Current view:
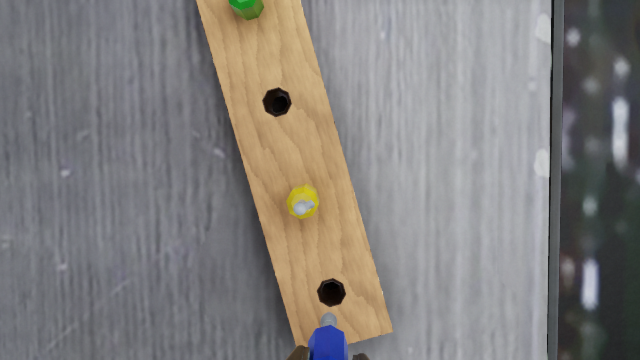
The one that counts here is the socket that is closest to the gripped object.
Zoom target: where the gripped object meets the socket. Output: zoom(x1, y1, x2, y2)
zoom(260, 230, 390, 360)
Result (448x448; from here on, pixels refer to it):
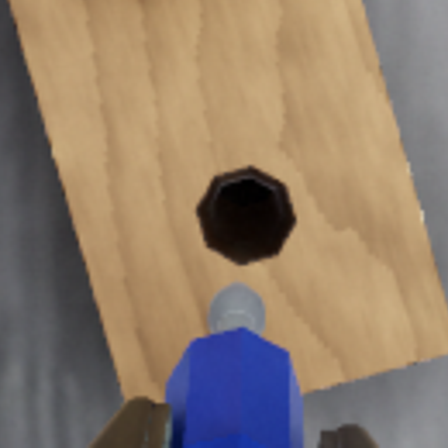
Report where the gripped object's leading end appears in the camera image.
[237, 290]
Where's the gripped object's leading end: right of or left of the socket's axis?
left
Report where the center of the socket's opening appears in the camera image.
[246, 216]
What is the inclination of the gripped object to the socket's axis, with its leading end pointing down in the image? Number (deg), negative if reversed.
-8
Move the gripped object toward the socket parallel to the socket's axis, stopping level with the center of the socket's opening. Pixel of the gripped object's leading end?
[237, 194]
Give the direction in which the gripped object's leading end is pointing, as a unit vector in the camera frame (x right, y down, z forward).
[0.03, -0.20, 0.98]
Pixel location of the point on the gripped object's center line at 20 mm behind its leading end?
[233, 407]
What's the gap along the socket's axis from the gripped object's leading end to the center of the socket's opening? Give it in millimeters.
Can't tell exactly from nearly end-on: about 24 to 46 mm. A look from the side would settle it.
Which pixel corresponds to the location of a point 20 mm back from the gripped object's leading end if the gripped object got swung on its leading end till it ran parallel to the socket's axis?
[238, 368]
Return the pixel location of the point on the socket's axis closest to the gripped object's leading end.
[248, 316]
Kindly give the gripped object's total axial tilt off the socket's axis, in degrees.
8°
